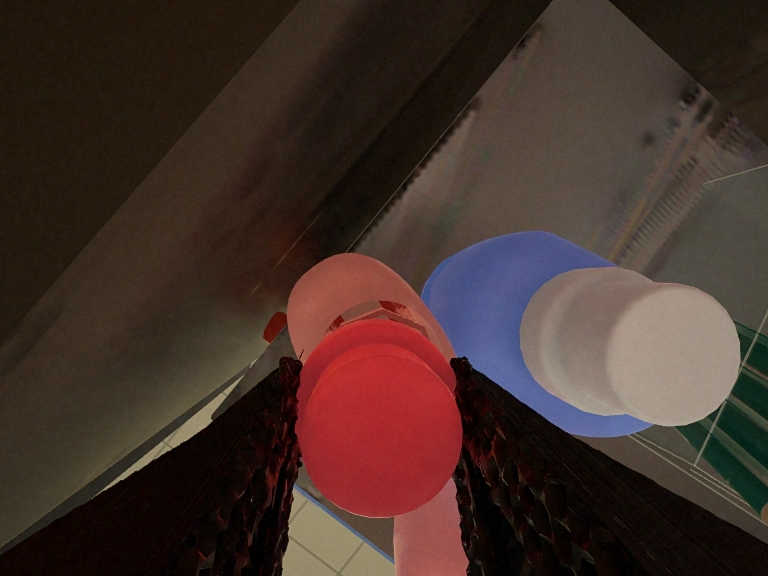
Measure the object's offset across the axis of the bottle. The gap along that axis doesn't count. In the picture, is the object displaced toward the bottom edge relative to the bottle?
Yes
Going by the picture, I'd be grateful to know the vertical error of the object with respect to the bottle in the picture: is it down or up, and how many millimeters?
Down, 5 mm
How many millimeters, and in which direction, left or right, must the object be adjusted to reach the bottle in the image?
2 mm, right
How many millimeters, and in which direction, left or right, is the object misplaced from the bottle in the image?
2 mm, left
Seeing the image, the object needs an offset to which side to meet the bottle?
The right
